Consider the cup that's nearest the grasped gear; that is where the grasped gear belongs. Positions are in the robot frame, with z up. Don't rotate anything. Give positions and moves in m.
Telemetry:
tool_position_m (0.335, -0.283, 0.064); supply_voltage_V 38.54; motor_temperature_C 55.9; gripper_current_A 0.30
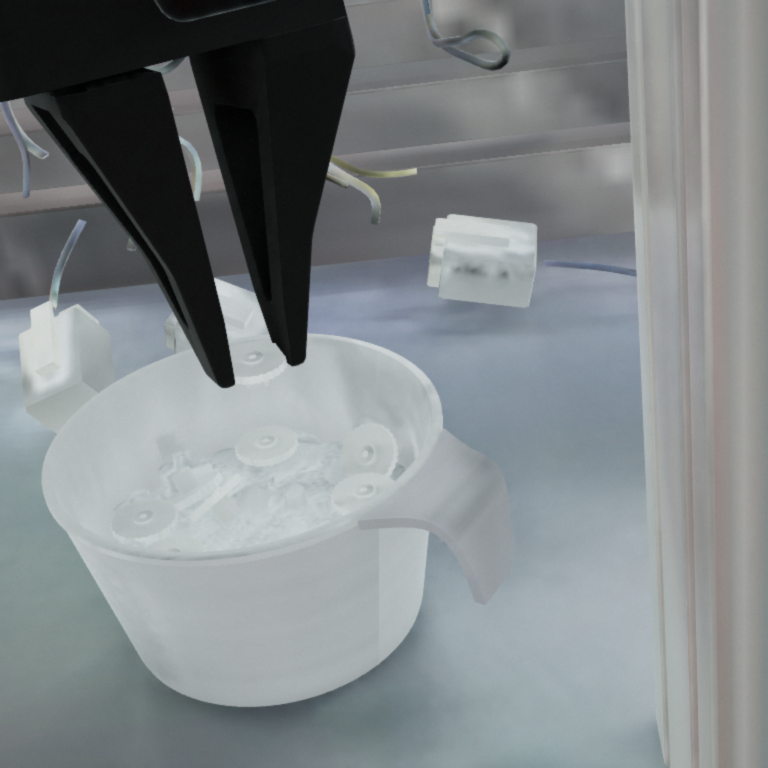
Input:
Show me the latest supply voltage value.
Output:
38.54 V
